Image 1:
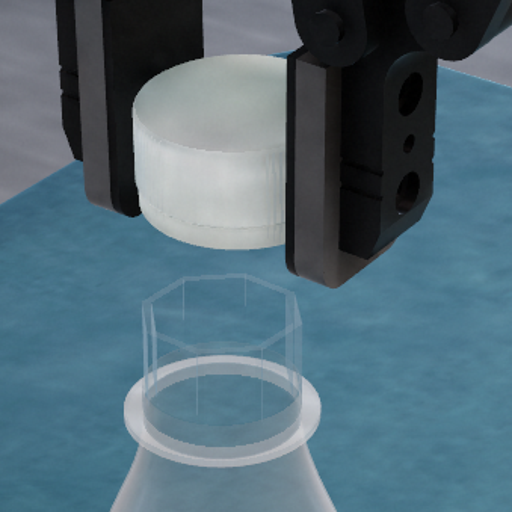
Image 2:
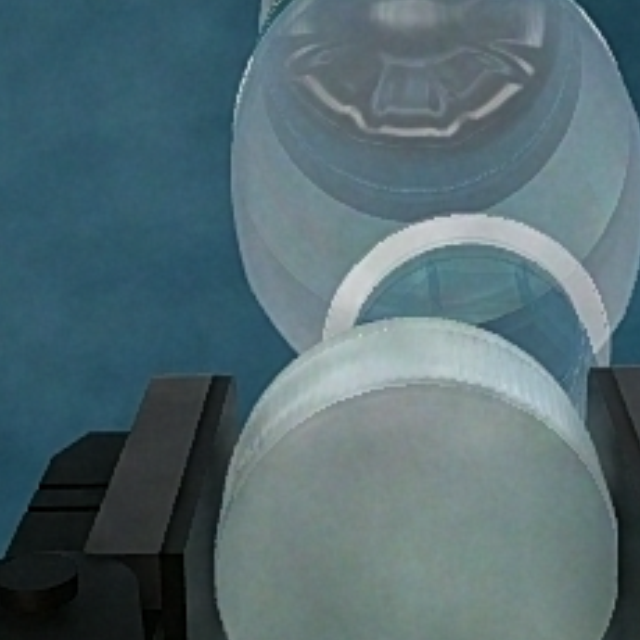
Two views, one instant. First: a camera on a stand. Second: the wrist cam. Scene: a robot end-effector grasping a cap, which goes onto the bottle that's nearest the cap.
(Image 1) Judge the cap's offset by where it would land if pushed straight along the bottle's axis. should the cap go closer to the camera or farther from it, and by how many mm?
farther from the camera, 7.2 mm
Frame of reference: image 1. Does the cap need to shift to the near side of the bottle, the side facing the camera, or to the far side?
far
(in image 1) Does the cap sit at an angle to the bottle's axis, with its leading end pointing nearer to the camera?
no
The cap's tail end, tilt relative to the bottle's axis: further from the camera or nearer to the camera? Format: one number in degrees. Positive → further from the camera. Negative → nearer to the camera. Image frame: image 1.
-2
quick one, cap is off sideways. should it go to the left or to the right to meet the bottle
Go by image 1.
to the left
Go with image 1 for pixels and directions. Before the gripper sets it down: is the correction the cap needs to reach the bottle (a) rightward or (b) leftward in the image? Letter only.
b
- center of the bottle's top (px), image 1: (221, 312)
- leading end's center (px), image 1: (241, 198)
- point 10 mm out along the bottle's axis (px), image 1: (221, 256)
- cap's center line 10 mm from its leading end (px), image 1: (239, 139)
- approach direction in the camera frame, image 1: [-0.02, 0.88, 0.47]
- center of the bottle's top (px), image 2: (476, 416)
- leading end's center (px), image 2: (413, 487)
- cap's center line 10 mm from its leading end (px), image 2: (416, 537)
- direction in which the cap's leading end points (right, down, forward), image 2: [-0.09, -0.23, 0.97]
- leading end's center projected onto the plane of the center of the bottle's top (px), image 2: (407, 380)
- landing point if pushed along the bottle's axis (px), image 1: (242, 336)
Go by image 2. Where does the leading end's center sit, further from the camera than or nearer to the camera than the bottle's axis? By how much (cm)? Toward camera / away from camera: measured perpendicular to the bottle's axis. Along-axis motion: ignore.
0.45 cm nearer
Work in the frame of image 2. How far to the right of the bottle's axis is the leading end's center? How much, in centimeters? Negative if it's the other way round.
-0.64
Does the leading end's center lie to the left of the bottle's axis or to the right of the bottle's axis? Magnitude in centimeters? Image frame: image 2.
0.64 cm left
